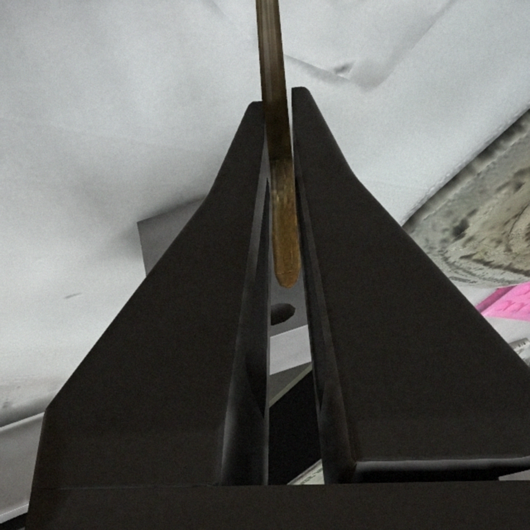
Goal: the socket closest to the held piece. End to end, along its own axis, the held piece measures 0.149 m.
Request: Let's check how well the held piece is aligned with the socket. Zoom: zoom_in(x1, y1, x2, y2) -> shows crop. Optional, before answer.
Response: zoom_in(220, 220, 370, 370)
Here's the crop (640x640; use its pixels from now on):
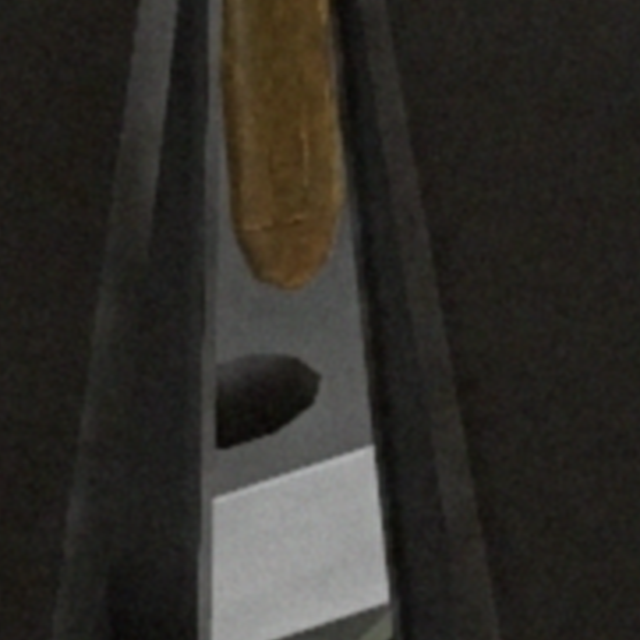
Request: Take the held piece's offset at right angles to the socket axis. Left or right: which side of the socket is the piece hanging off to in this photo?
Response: right
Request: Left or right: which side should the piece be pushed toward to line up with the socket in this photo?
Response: left
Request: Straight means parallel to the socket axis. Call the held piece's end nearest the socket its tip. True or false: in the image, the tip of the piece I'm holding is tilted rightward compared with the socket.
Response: False
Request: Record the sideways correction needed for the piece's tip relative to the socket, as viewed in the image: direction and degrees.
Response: Right, 5°
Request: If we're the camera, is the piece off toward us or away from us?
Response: away from us
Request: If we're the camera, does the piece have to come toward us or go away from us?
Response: toward us
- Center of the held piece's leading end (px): [292, 280]
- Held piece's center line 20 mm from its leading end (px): [280, 127]
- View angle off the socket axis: 27 deg
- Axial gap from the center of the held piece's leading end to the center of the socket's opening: 14.5 mm
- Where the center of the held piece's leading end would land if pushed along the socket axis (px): [316, 369]
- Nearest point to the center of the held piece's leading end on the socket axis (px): [209, 313]
